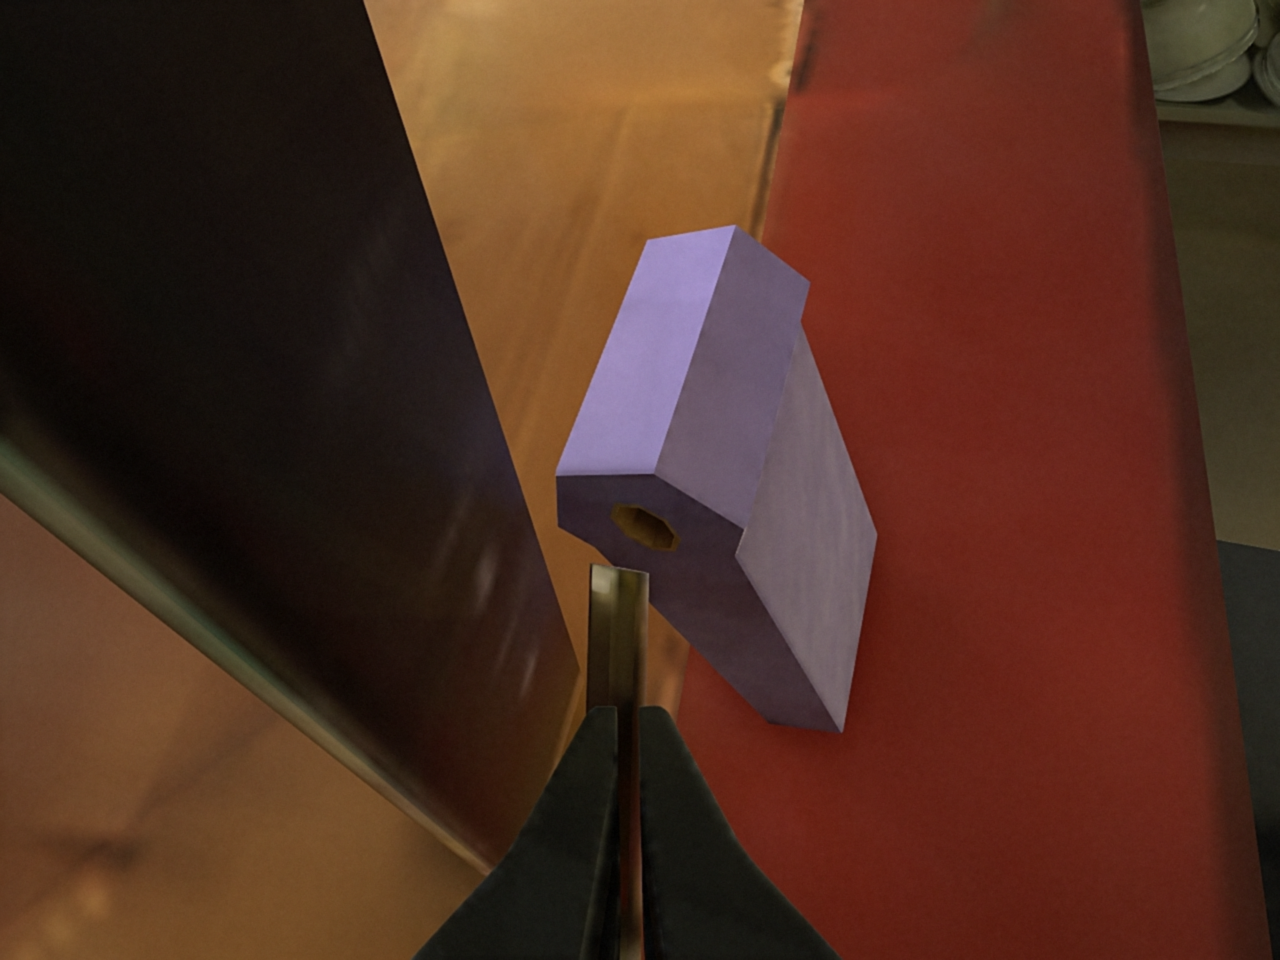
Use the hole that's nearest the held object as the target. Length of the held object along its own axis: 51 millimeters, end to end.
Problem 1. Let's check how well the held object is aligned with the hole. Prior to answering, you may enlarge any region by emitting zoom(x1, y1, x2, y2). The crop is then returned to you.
zoom(430, 410, 760, 740)
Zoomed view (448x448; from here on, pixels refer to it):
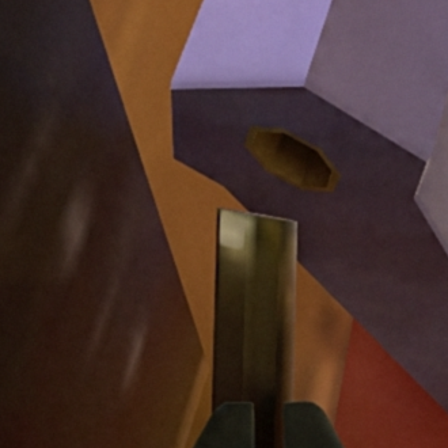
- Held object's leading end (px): (257, 208)
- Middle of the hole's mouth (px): (292, 160)
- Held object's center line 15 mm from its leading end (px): (253, 373)
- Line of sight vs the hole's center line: 63°
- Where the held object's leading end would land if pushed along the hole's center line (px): (275, 154)
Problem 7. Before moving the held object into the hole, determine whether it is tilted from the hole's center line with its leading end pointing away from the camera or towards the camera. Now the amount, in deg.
Towards, 23°
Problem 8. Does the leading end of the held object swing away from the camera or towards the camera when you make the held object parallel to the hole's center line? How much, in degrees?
Away, 23°
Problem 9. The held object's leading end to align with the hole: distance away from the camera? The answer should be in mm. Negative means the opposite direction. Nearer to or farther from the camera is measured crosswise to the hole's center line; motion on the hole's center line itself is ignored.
0.1
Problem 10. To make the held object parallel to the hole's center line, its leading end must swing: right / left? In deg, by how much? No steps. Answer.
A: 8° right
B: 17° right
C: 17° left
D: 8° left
B
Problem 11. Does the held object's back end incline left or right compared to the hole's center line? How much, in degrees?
Right, 17°
